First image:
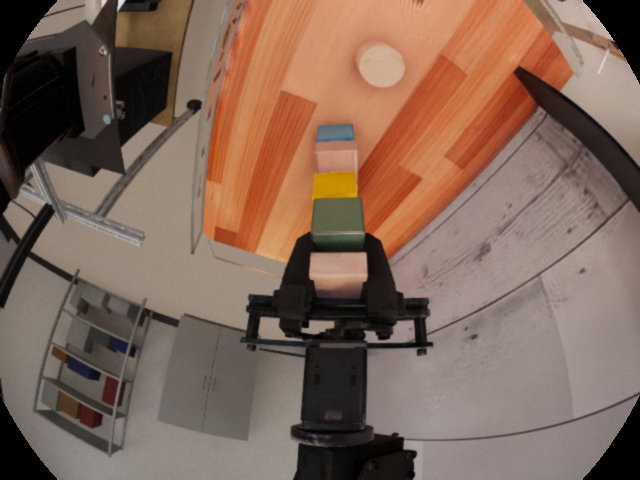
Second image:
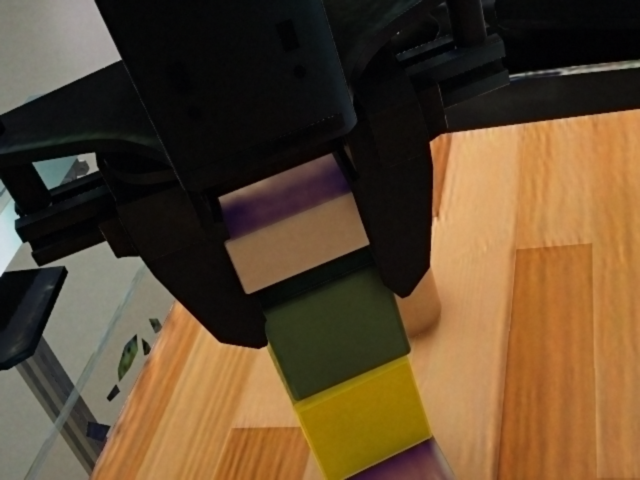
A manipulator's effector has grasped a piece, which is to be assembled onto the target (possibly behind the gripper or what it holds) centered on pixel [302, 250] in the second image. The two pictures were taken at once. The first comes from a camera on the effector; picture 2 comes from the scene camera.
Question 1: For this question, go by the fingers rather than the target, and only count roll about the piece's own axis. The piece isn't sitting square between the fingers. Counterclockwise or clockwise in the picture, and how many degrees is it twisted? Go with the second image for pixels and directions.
Counterclockwise, 2°
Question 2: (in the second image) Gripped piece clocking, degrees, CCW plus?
+2°
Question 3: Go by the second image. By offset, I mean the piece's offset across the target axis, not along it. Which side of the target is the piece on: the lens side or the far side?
the lens side
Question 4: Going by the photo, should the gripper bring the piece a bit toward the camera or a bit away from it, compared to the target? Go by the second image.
A bit away from the camera, 4.7 mm.
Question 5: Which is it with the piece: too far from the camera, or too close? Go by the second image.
Too close to the camera, 4.7 mm.
